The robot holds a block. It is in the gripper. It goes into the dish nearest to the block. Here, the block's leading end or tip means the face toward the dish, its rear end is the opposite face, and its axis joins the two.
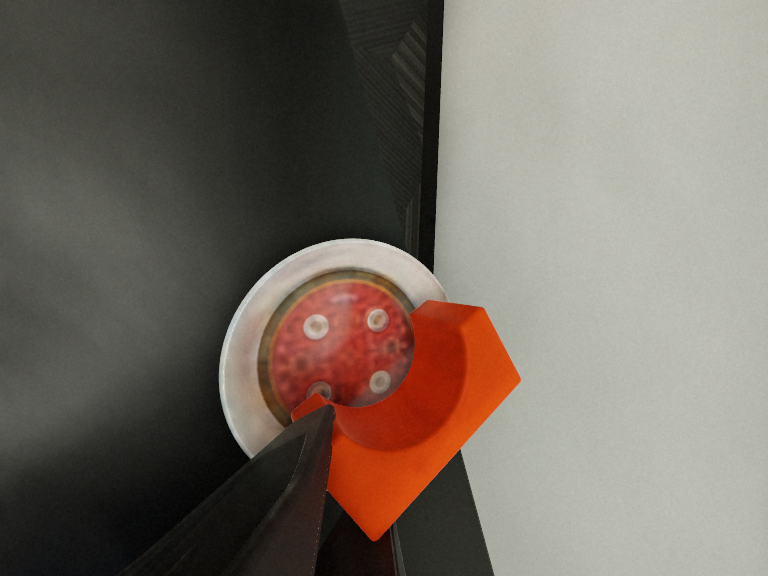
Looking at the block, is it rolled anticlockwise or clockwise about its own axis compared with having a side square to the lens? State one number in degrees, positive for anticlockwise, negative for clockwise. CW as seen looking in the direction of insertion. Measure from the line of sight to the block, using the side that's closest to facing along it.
-16
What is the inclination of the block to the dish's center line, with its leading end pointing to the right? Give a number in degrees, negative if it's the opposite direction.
1
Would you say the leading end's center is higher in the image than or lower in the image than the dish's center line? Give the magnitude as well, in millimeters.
6 mm lower
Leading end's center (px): [386, 381]
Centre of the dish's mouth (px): [360, 364]
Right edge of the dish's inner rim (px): [456, 352]
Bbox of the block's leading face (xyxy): [288, 297, 461, 474]
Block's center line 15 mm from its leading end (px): [407, 397]
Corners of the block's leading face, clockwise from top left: [288, 412], [427, 297], [461, 357], [340, 474]
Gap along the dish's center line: 3 mm
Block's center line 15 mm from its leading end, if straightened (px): [407, 396]
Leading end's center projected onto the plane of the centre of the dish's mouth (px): [382, 379]
